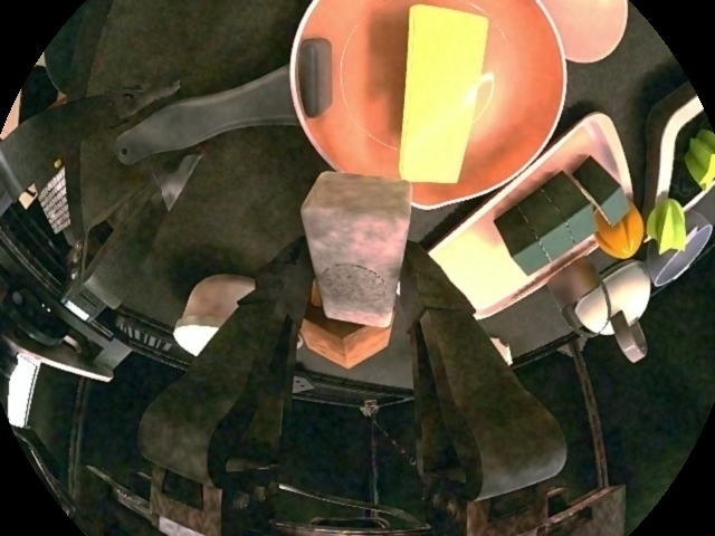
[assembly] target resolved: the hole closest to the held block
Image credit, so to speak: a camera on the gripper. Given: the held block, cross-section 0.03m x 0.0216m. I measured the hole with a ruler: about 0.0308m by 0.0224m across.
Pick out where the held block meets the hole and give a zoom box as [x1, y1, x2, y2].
[240, 160, 500, 420]
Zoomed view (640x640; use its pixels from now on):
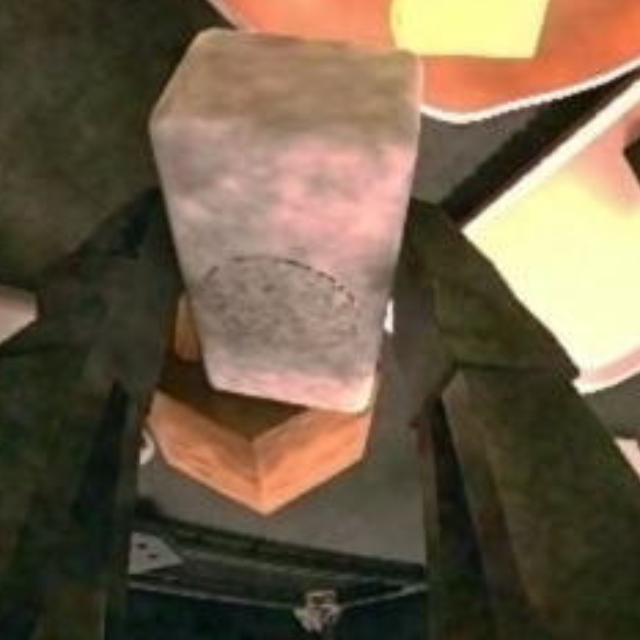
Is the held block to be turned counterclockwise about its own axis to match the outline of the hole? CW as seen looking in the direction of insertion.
Yes
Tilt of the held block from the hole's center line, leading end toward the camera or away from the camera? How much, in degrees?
0 degrees
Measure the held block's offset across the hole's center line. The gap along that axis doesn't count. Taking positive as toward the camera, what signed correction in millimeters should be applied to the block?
-11.9 mm
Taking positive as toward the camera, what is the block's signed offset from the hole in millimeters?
+11.9 mm
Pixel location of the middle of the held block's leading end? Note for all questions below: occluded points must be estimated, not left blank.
(295, 357)
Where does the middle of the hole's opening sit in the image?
(253, 311)
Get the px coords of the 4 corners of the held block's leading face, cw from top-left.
(235, 301), (378, 324), (363, 418), (207, 390)
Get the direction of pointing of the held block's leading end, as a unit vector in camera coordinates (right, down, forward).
[0.01, 0.61, 0.79]
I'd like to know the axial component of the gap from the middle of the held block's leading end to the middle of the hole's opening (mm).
1.0
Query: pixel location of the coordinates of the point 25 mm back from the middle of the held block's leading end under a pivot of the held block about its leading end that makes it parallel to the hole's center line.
(295, 278)
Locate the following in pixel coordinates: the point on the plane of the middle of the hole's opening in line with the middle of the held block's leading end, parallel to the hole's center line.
(295, 359)
